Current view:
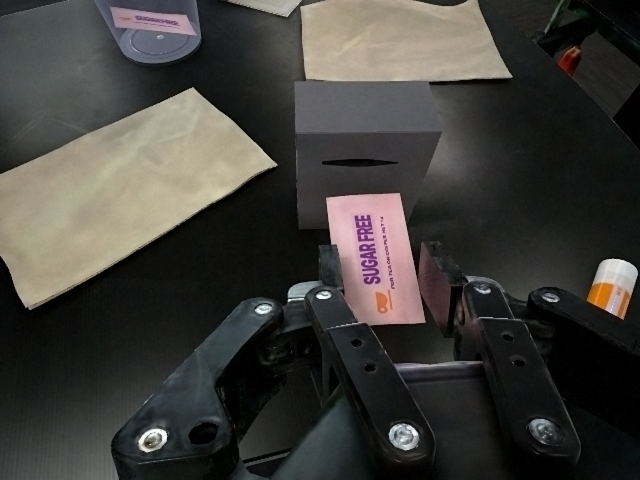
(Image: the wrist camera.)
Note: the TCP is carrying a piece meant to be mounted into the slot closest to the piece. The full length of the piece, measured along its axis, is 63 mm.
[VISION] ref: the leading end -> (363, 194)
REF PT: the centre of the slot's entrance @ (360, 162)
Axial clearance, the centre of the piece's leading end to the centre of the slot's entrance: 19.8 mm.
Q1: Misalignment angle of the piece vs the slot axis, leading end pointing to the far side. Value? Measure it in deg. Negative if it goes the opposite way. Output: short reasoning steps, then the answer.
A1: If it were straight, the piece would be seen about 53° from end-on
It's seen about 58° from end-on
Its back end leans 58 - 53 = 5° to the far side, so its leading end points to the near side
Answer: -5
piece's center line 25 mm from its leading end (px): (370, 242)
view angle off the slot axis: 48°
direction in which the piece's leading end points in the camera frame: [-0.08, -0.89, 0.44]
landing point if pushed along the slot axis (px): (358, 163)
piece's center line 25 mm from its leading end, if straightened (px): (369, 240)
